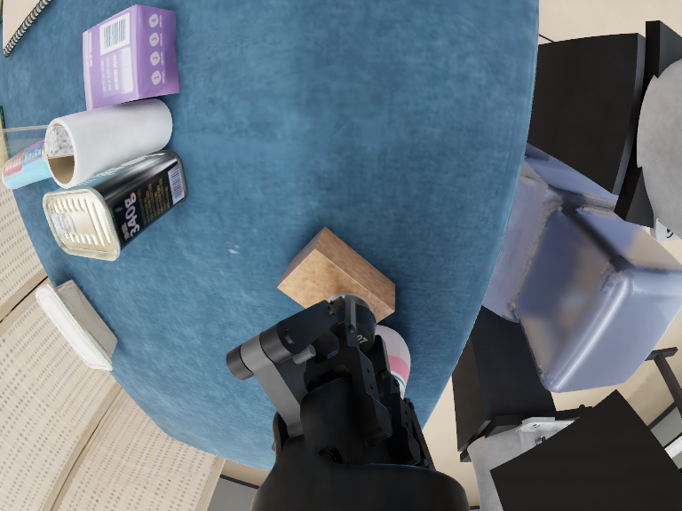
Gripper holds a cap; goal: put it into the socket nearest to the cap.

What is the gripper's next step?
Tilt the cap's back end 9° to the far side, pivoting on its leading end. Move the cap 5.5 mm left and 10.1 mm to the far side. Then push it straight in.

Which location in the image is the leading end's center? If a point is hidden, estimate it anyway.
(354, 322)

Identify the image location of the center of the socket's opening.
(348, 311)

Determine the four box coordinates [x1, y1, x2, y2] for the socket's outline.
[327, 294, 370, 326]

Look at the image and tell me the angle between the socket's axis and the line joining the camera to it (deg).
44°

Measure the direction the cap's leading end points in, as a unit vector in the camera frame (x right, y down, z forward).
[0.15, -0.41, 0.90]

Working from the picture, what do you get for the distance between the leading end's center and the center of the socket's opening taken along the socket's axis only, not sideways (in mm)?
20.2 mm

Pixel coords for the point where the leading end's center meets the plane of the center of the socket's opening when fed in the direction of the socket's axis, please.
(357, 303)
